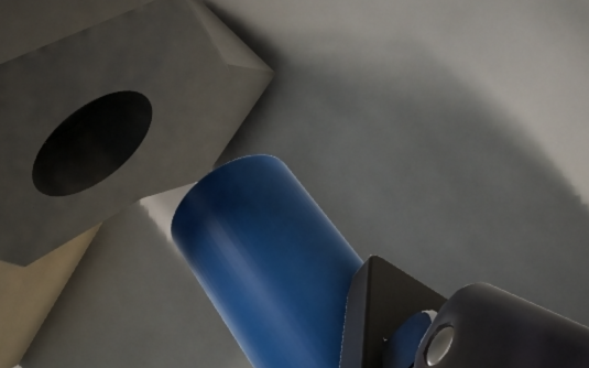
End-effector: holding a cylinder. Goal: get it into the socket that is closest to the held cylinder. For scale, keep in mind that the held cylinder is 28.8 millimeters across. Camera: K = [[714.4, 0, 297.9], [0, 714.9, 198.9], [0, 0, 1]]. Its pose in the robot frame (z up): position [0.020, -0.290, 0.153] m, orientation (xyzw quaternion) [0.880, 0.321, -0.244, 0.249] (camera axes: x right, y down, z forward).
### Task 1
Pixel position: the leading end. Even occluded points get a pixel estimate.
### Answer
[229, 202]
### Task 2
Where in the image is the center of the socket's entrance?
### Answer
[95, 145]
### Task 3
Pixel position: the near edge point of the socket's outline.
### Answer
[66, 118]
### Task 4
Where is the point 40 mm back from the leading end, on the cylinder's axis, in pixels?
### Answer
[335, 350]
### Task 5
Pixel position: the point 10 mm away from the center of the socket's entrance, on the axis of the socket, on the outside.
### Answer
[123, 176]
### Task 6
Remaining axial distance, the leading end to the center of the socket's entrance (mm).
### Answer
29 mm
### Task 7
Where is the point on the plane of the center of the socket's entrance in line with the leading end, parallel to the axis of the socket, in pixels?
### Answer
[144, 112]
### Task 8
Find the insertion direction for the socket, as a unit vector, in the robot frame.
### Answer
[-1.00, 0.00, 0.00]
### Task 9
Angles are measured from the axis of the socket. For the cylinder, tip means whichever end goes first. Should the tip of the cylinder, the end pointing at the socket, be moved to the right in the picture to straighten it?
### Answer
No
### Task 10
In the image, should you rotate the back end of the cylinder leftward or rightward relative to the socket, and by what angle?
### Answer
Rightward, 7°
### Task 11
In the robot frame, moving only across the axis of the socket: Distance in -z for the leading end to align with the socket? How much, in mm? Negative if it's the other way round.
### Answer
-11
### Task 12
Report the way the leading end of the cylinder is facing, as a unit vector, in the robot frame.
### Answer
[-0.97, -0.06, -0.24]
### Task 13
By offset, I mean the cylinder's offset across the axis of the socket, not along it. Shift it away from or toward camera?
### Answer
Toward
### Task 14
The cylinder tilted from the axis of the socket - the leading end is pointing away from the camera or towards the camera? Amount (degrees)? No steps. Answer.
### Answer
Away, 12°
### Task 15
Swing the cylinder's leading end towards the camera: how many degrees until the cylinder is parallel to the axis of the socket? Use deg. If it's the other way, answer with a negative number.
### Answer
12
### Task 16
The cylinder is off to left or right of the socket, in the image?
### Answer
Right
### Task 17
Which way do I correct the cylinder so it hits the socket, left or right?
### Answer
left
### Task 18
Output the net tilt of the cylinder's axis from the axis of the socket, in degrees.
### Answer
14°
